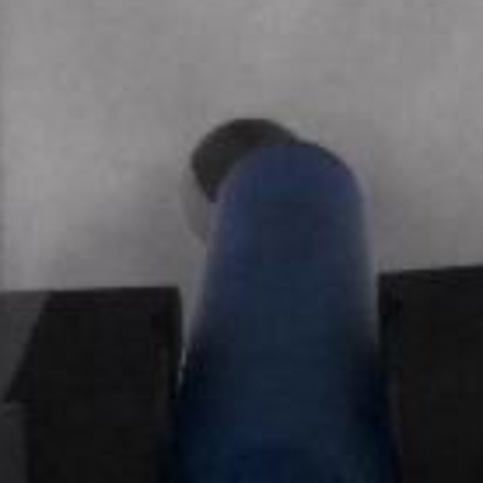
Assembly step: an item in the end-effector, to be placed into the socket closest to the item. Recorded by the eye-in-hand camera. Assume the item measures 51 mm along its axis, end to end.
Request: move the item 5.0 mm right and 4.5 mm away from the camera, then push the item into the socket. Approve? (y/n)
No. That move goes the wrong way. Tilt the item's tail end 3.8 degrees towards the camera, pivoting on its leading end. Move the item 5.0 mm left and 4.5 mm away from the camera. Then slide it straight in.
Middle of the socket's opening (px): [249, 189]
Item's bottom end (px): [290, 212]
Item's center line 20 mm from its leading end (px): [286, 310]
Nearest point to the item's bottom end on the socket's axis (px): [238, 249]
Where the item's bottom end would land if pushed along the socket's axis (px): [294, 157]
